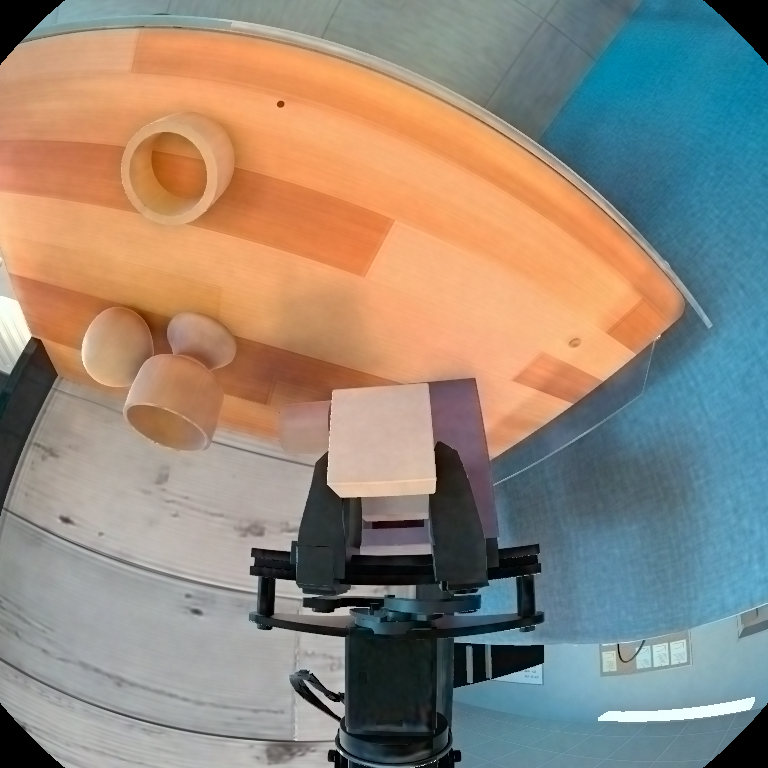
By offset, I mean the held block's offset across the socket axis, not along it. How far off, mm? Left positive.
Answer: -4.1 mm
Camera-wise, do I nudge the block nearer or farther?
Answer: farther
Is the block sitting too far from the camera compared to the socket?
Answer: No
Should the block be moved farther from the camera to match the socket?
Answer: Yes
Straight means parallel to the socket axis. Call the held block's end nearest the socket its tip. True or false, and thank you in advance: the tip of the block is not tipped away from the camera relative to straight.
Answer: False
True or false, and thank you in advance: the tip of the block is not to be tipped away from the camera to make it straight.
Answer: True
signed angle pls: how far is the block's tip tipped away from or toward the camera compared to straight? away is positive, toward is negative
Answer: +5.9°
